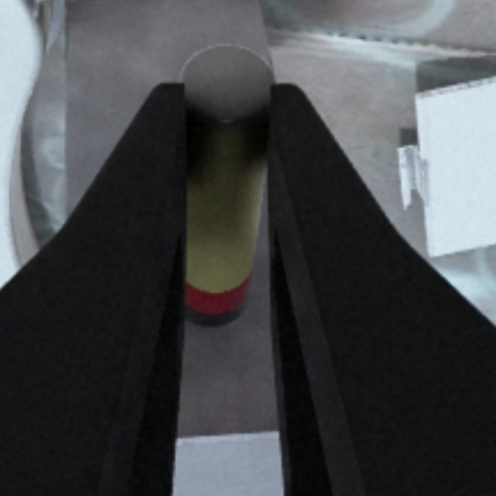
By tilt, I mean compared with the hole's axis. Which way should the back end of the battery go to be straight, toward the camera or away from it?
Away from the camera, by 8.4°.

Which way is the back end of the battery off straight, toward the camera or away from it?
Toward the camera, by 8.4°.

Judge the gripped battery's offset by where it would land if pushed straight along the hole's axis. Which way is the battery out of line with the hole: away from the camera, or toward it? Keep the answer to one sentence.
It is out of line toward the camera.

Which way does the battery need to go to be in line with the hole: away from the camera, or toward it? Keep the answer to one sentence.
It needs to go away from the camera.
